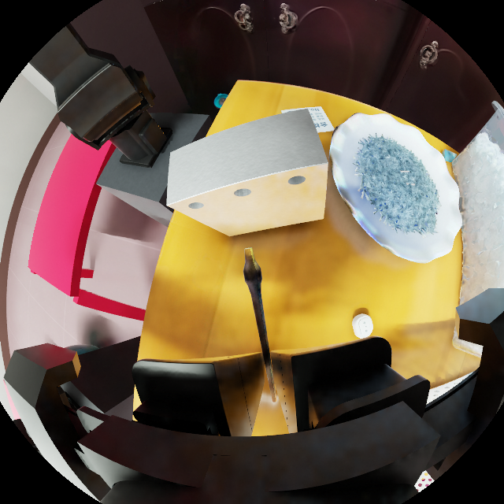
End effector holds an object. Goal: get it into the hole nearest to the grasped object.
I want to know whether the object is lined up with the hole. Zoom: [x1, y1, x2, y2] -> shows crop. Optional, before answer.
[170, 140, 360, 330]
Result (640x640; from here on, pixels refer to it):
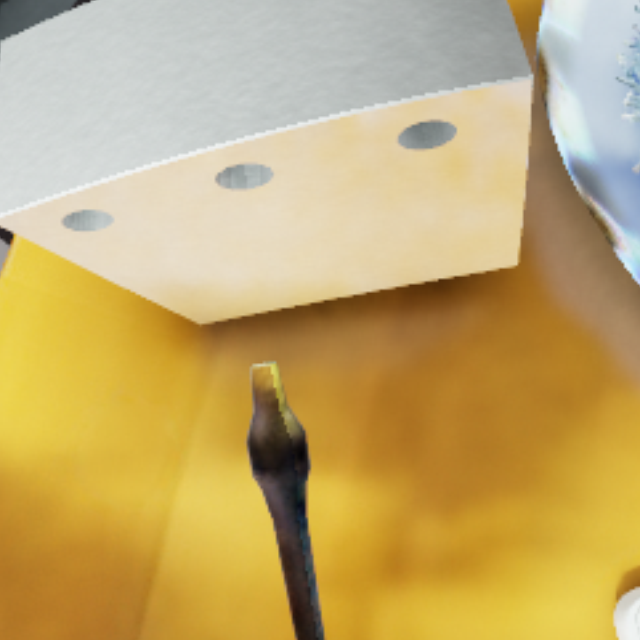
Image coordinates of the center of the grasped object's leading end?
x=263, y=364
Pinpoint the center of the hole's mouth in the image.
x=244, y=177
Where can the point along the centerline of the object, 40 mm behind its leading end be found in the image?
x=305, y=611
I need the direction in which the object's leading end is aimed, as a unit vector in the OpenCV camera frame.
[-0.16, -0.98, -0.13]
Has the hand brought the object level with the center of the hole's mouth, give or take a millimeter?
no
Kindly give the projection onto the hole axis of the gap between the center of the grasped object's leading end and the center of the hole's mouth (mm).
31.4 mm
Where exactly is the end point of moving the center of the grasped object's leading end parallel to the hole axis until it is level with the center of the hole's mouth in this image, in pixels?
x=242, y=171
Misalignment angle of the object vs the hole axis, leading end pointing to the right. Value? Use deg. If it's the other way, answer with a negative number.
-3
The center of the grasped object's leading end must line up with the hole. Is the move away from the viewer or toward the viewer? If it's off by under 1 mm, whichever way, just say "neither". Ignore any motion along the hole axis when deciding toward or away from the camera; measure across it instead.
away
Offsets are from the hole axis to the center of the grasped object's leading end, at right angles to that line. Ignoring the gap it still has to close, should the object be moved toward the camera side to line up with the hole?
No
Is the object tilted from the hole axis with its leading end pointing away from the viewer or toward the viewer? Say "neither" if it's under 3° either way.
toward
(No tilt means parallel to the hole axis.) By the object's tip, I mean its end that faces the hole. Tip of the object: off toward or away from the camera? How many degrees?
Toward, 17°
